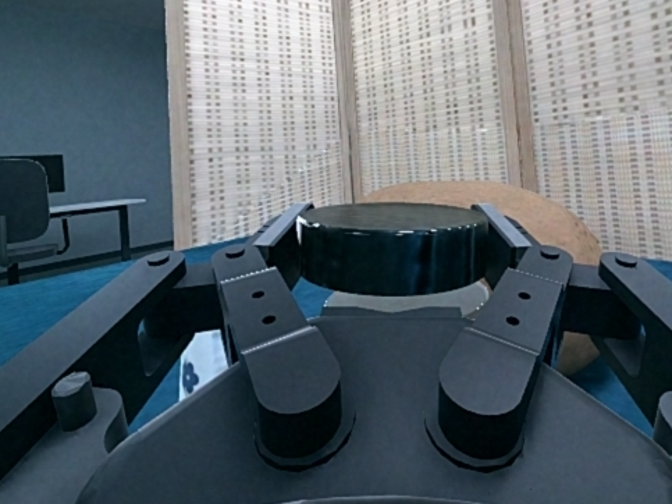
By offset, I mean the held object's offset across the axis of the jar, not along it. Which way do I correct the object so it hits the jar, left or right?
right
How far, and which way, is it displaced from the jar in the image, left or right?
3.9 mm left
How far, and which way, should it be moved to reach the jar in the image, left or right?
3.9 mm right
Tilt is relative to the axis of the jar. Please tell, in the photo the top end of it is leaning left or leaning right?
right
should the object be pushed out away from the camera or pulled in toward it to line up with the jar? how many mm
pushed out away from the camera, 2.9 mm
